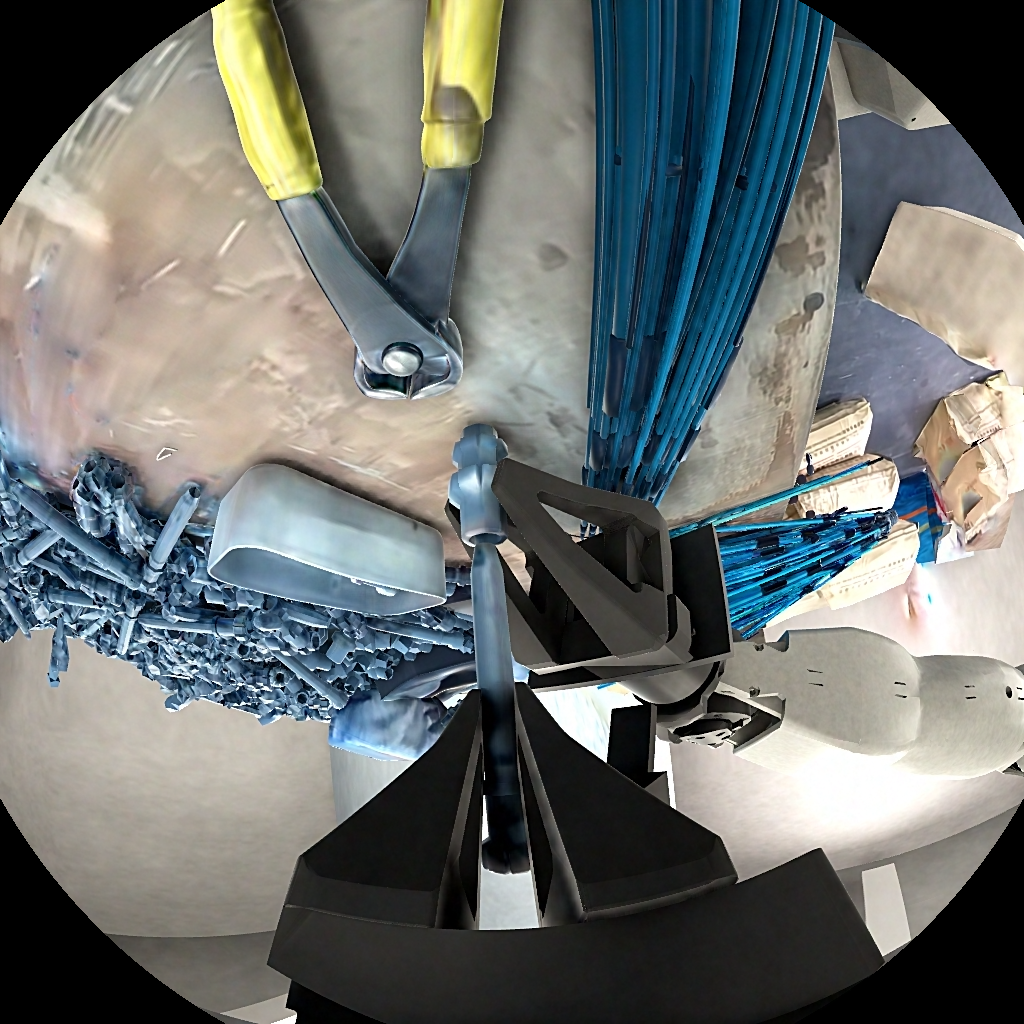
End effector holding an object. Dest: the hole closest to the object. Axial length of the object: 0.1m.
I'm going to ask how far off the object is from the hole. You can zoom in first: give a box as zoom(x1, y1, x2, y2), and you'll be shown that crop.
zoom(430, 500, 570, 640)
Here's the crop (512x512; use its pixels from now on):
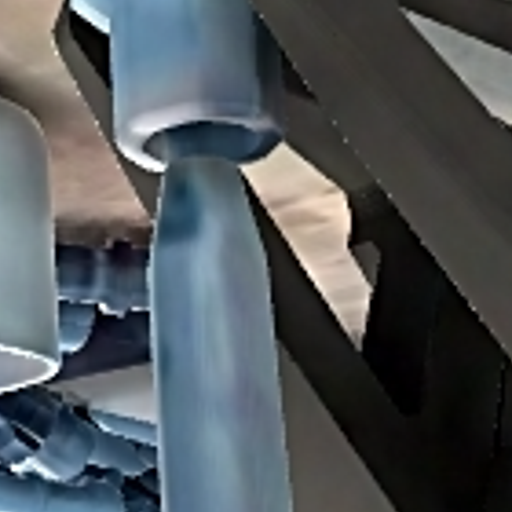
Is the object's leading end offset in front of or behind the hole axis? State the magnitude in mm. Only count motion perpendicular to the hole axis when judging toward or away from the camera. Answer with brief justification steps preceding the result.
Leading end at (200, 171), hole at (201, 144)
Gap along the axis ≈ 1.8 mm
Pushed straight in, it lands at (198, 153)
Its miss has a component of 8.8 px away from the viewer
Scale that way ≈ 4.23 px/mm
Offset = 8.8 / 4.23 = 2.1 mm
Answer: 2.1 mm behind
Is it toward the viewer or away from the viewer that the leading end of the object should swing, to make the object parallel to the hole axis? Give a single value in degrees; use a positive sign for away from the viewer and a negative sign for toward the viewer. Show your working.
If it were straight, the object would be seen about 69° from end-on
It's seen about 65° from end-on
Its rear end leans 69 - 65 = 4° toward the viewer, so its leading end points away from the viewer
Answer: -4
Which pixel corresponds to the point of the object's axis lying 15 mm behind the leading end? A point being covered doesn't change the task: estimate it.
(212, 330)
